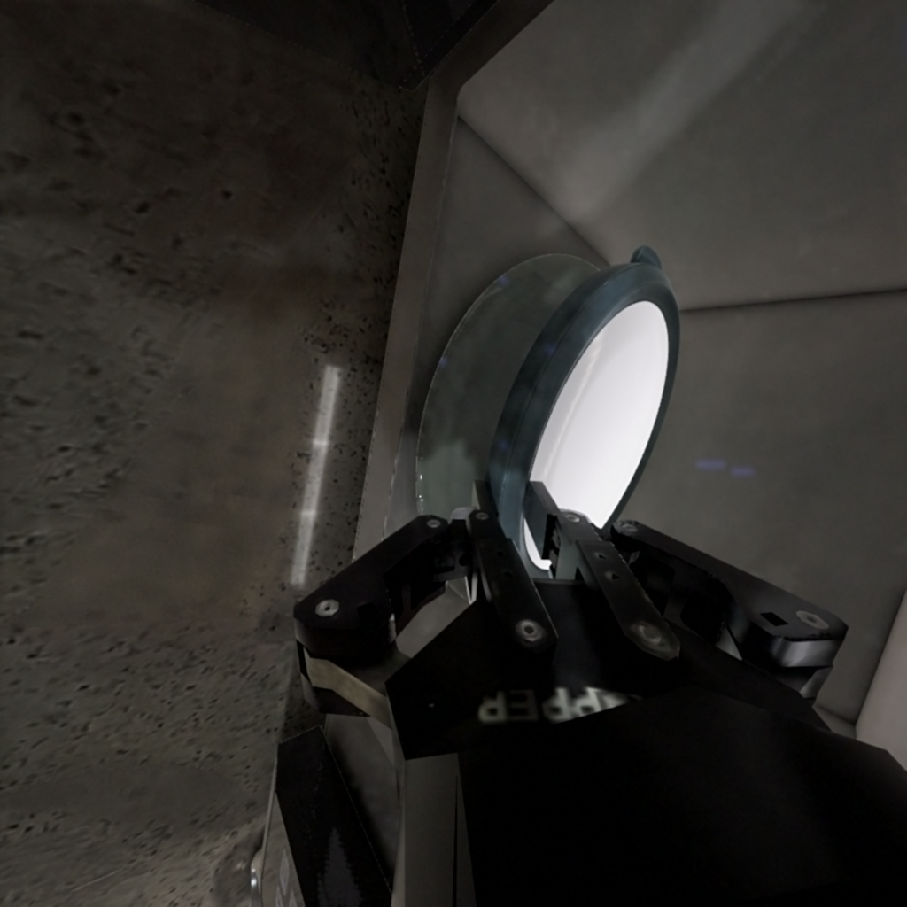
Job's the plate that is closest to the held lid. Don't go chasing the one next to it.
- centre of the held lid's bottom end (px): [590, 436]
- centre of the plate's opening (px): [560, 445]
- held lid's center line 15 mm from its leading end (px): [611, 442]
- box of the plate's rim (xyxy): [434, 272, 633, 592]
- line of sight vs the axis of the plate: 59 degrees
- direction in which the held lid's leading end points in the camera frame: [-0.68, -0.34, 0.65]
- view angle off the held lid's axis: 69 degrees
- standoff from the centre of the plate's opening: 26.9 mm
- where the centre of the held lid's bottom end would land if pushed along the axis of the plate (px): [557, 430]
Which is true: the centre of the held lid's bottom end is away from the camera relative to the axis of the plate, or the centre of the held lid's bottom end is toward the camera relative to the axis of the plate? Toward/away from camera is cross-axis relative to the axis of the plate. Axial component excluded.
toward
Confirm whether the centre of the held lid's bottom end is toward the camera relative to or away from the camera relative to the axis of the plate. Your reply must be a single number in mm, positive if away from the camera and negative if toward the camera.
-9.5
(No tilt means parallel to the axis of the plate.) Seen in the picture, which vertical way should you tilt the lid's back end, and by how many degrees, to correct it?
Up, 7°
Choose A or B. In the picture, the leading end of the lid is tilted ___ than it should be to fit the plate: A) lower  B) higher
B
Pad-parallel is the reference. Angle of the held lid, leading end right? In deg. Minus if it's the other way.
-42
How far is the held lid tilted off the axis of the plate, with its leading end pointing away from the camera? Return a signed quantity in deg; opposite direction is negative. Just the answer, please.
-6
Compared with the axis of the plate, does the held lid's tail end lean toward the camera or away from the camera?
away
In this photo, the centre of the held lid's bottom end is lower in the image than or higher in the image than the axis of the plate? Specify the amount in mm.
higher, 11.2 mm
